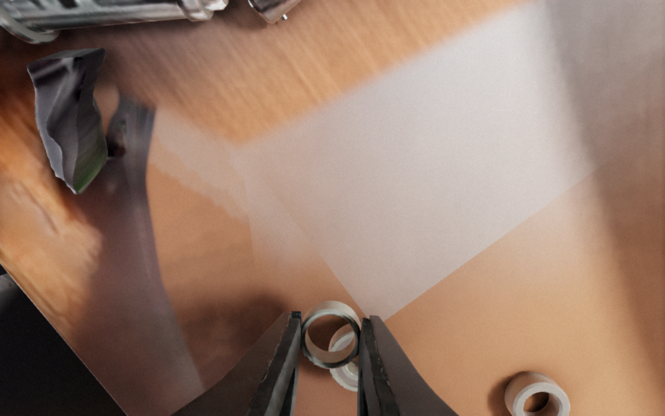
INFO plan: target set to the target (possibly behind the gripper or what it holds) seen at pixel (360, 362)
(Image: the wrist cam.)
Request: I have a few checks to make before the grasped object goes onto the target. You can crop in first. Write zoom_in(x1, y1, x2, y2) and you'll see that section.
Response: zoom_in(210, 176, 450, 416)
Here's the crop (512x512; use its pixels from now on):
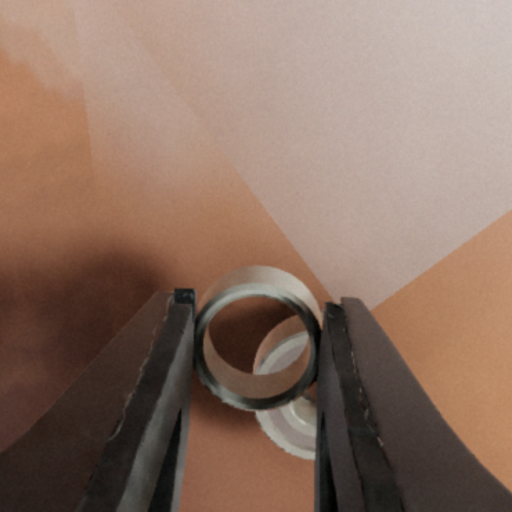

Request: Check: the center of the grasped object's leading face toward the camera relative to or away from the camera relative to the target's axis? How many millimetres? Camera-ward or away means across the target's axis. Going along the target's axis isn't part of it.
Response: Toward, 17 mm

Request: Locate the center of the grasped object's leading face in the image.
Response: [258, 324]

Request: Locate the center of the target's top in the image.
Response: [321, 398]

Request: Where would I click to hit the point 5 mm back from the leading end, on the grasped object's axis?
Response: [257, 342]

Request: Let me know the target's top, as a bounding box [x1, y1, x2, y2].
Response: [251, 332, 390, 462]

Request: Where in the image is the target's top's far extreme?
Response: [323, 463]

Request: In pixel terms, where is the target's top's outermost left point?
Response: [250, 399]

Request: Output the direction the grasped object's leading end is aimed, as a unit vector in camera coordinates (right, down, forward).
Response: [0.04, -0.12, 0.99]

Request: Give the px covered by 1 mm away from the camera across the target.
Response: 6.1

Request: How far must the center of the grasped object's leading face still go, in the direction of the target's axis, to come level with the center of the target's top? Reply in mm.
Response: 9 mm

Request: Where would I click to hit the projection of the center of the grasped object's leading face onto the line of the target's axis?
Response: [325, 436]

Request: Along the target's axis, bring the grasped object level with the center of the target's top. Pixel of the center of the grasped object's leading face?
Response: [260, 295]
